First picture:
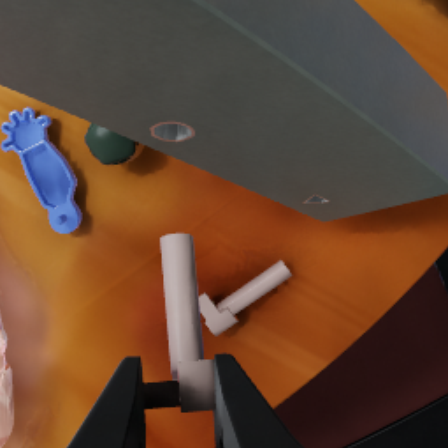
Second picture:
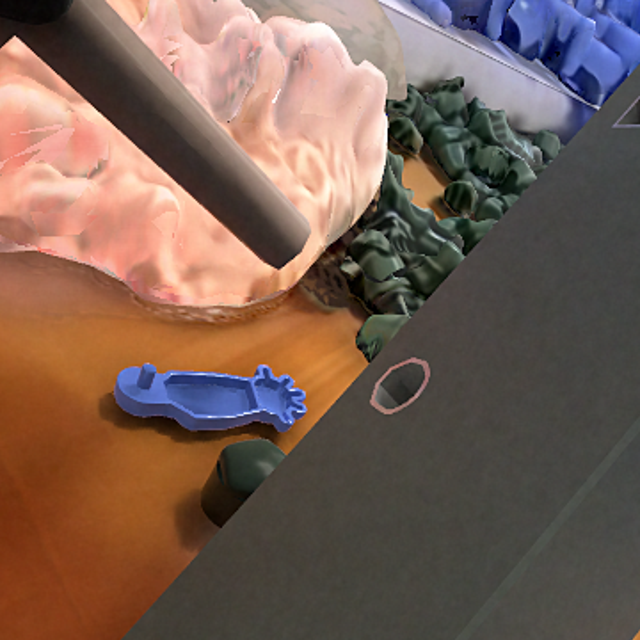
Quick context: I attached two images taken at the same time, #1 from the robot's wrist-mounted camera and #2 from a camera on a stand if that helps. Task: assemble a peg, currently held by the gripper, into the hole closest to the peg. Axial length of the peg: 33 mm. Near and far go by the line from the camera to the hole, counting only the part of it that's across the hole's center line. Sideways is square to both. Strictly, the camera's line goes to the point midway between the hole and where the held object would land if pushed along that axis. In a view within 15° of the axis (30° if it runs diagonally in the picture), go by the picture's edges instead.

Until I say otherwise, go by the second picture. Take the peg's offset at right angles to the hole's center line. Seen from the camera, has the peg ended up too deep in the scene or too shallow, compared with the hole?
Too shallow
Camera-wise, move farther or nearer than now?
Farther
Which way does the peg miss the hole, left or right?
right
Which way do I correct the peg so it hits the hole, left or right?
left
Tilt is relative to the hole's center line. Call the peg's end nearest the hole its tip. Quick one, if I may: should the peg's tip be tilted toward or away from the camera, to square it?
Toward
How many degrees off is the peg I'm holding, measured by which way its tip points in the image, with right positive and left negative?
4.7°
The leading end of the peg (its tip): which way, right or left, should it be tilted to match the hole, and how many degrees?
Left, 4.7°
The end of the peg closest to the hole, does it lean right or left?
It leans right.
